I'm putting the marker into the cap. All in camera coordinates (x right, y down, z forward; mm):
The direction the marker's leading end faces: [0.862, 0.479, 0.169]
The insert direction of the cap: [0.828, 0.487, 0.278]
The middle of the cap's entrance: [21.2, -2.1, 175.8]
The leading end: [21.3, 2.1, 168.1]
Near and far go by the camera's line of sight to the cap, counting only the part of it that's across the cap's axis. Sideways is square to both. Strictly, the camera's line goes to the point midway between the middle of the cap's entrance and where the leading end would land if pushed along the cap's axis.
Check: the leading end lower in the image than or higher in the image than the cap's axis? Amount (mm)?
lower, 3 mm

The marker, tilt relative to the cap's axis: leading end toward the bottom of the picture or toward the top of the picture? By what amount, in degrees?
up, 1.8°

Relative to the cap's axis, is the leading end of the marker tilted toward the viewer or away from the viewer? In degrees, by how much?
toward, 6.3°

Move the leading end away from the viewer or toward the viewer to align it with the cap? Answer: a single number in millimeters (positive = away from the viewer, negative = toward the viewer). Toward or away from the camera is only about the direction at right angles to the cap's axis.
8
